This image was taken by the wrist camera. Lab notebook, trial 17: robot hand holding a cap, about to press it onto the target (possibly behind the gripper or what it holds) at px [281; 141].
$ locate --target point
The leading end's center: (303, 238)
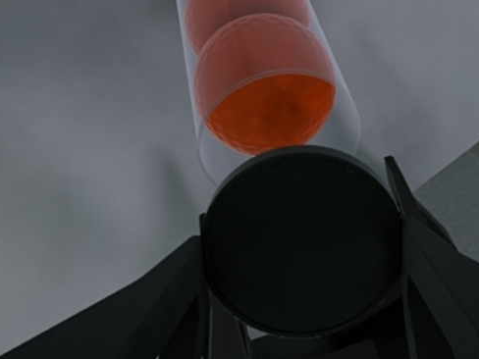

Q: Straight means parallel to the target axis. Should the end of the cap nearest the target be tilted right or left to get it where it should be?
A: left
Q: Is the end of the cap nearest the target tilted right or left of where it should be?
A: right
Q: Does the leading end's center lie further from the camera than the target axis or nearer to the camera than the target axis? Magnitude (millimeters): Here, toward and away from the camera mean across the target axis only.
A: Nearer, 2.6 mm
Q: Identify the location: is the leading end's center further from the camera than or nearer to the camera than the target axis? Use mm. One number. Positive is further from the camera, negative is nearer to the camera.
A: -2.6
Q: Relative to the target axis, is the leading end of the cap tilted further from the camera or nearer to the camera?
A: Further
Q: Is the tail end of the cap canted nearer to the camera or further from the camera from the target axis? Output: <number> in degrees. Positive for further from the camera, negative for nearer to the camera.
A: -19
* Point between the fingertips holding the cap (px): (303, 248)
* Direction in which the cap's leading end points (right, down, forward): [-0.07, -0.26, 0.96]
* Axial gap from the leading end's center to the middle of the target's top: 40.3 mm
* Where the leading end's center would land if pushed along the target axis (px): (274, 135)
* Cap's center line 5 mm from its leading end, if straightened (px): (307, 254)
